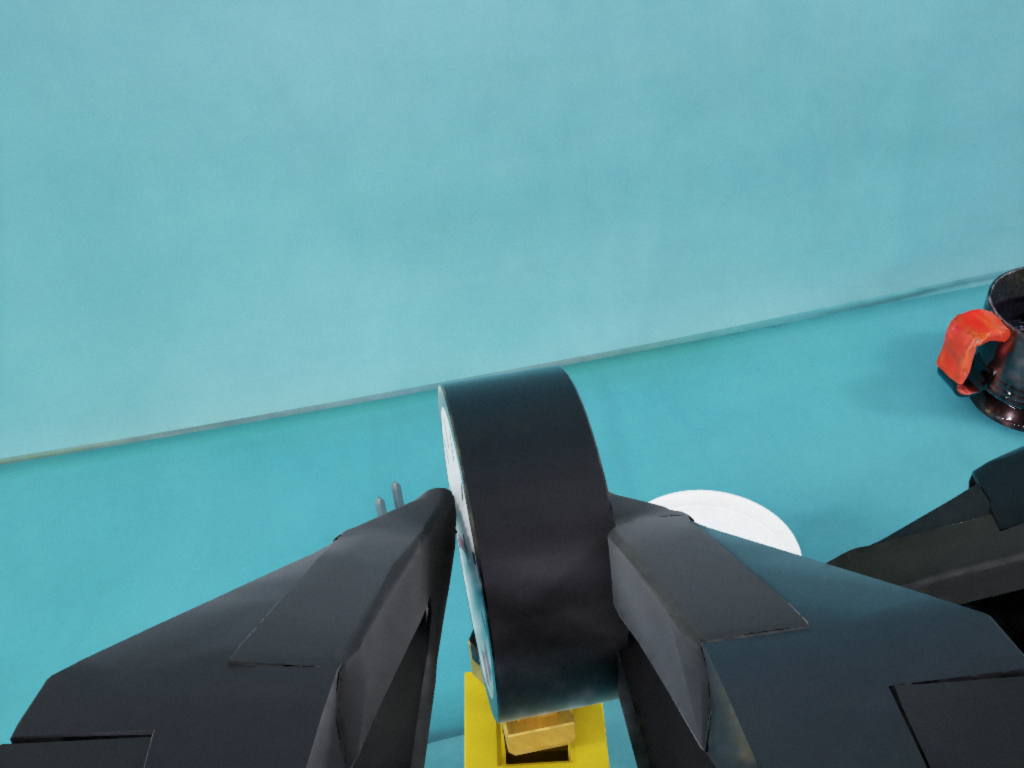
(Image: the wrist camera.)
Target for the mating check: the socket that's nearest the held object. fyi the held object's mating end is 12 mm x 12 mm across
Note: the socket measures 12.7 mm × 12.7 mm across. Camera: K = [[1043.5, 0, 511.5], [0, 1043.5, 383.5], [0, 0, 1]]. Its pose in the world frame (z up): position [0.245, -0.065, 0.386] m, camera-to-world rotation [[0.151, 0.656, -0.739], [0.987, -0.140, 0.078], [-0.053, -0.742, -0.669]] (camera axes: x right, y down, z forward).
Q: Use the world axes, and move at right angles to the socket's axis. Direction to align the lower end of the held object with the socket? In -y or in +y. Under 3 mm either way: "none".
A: none
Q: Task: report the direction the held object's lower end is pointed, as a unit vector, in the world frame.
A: [0.03, -0.01, -1.00]
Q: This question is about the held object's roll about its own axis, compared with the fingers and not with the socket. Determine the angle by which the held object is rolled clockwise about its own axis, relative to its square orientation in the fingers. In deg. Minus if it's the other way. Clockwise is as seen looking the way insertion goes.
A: -10
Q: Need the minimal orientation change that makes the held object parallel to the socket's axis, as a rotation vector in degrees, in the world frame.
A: [1, 2, 0]
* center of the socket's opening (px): (534, 728)
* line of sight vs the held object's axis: 32 degrees
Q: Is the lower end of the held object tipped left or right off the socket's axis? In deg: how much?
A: 1 degree left
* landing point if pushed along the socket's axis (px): (536, 737)
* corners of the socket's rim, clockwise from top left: (498, 698), (567, 694), (572, 759), (500, 763)
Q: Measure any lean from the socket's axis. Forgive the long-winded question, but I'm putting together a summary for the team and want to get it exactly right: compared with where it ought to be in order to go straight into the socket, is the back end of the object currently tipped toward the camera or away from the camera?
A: Away
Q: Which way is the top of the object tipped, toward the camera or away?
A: away
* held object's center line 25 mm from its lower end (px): (530, 642)
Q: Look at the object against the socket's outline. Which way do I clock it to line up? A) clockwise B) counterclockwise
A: A
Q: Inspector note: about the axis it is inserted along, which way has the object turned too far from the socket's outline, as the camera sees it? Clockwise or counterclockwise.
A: counterclockwise
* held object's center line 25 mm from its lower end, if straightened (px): (529, 646)
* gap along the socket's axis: 4.2 mm
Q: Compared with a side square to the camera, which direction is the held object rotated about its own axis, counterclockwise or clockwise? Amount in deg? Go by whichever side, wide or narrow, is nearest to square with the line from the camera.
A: 9 degrees counterclockwise
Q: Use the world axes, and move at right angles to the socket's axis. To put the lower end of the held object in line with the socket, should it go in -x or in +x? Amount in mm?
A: 1.9 mm -x
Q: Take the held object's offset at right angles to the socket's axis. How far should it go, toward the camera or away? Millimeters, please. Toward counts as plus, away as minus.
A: -1.9 mm
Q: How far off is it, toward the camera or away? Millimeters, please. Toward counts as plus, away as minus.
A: +1.9 mm
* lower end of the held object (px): (535, 725)
